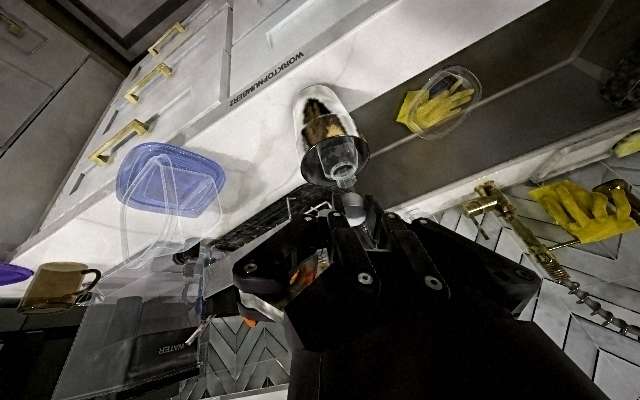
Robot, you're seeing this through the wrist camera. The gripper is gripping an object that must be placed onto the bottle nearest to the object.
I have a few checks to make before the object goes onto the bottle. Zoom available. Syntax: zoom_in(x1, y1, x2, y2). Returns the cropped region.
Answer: zoom_in(290, 140, 390, 240)
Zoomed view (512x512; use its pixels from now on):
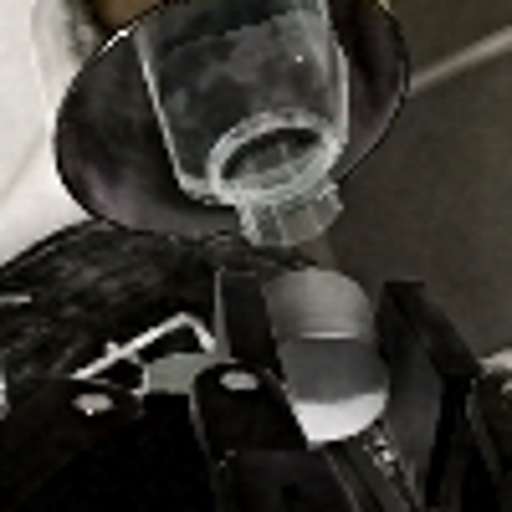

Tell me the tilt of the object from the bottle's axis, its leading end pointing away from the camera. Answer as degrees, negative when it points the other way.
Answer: 24

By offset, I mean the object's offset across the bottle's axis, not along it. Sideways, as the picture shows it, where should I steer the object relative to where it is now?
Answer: Further right

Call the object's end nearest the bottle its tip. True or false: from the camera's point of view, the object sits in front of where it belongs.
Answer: False

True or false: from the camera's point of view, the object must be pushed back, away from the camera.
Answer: False
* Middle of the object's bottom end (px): [305, 321]
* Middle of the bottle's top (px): [293, 218]
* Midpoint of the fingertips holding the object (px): [310, 324]
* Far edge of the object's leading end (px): [321, 368]
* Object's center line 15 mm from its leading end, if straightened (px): [332, 395]
